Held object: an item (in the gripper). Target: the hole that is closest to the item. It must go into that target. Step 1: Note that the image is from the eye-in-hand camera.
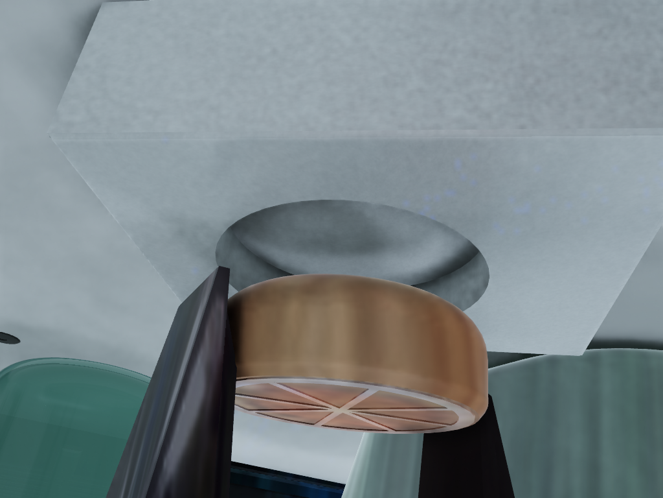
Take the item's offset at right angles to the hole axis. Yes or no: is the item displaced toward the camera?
Yes

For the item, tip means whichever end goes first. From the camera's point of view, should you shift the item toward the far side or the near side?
The far side

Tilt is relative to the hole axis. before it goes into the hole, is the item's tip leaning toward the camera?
yes

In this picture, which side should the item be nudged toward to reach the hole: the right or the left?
It should be nudged toward the left.

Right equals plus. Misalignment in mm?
0.7 mm
